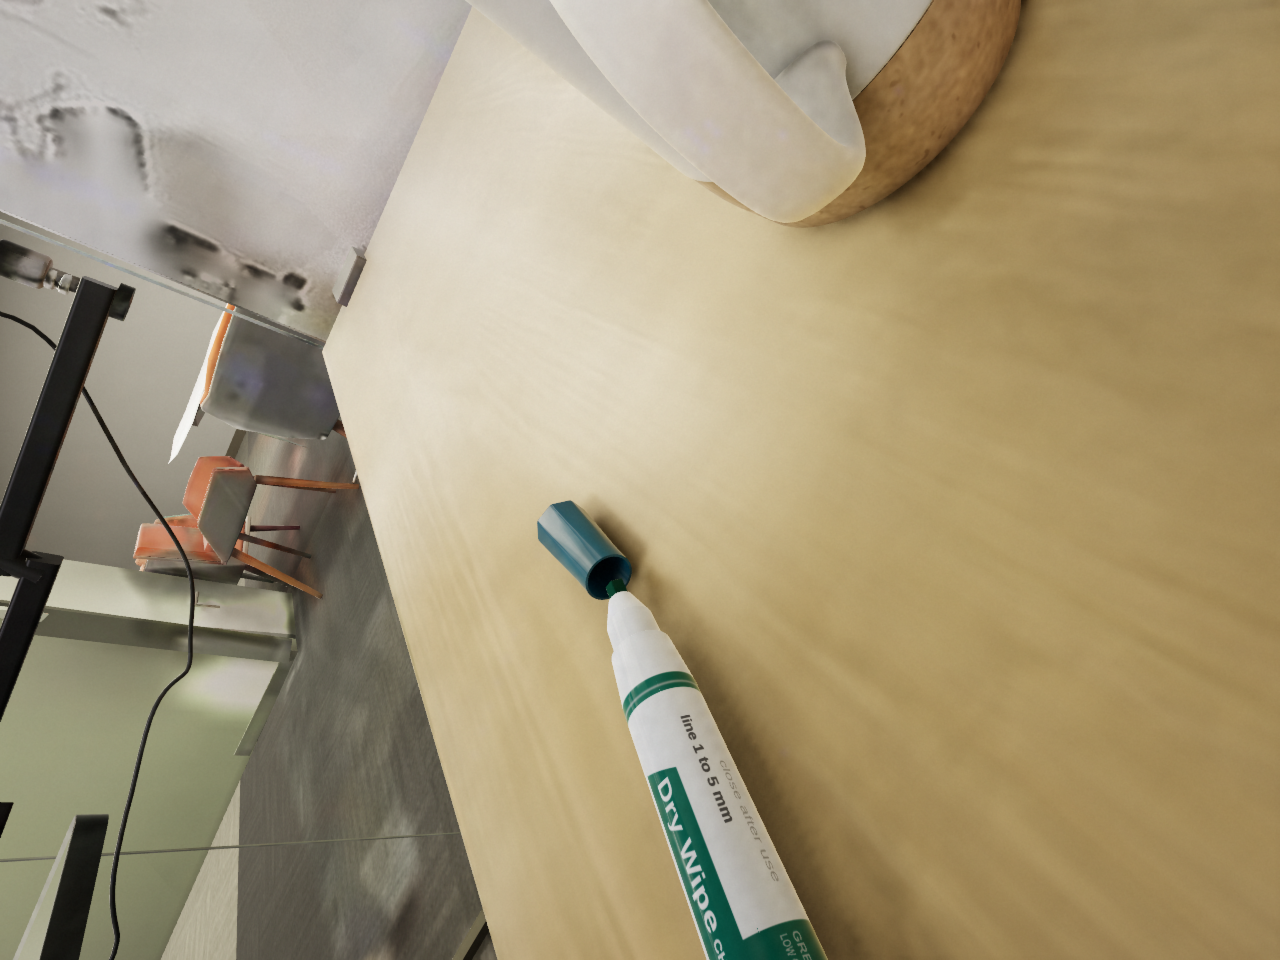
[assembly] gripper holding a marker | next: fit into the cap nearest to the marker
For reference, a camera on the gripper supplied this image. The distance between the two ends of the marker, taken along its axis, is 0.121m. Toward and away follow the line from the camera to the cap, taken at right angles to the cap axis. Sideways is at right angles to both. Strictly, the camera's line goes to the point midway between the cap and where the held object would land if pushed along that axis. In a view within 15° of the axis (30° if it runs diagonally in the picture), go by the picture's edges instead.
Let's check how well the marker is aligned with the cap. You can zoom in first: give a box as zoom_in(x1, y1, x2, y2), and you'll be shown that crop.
zoom_in(560, 520, 700, 660)
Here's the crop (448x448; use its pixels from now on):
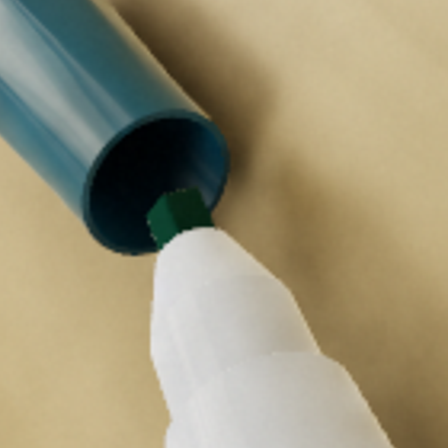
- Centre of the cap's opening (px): (157, 183)
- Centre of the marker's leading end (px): (176, 192)
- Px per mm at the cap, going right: 11.6
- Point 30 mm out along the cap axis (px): (332, 377)
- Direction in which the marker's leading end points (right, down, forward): [-0.32, -0.59, 0.74]
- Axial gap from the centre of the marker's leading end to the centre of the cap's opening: 5.3 mm
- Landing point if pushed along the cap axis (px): (148, 162)
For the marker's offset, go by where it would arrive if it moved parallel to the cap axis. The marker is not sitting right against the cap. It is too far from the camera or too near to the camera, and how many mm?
Too near to the camera, by 2.4 mm.
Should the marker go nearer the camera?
No
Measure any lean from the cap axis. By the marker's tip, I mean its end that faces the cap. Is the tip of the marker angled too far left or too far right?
Too far right
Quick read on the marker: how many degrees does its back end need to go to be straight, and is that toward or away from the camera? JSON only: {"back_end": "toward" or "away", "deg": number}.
{"back_end": "toward", "deg": 5}
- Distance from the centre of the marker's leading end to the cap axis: 2.5 mm
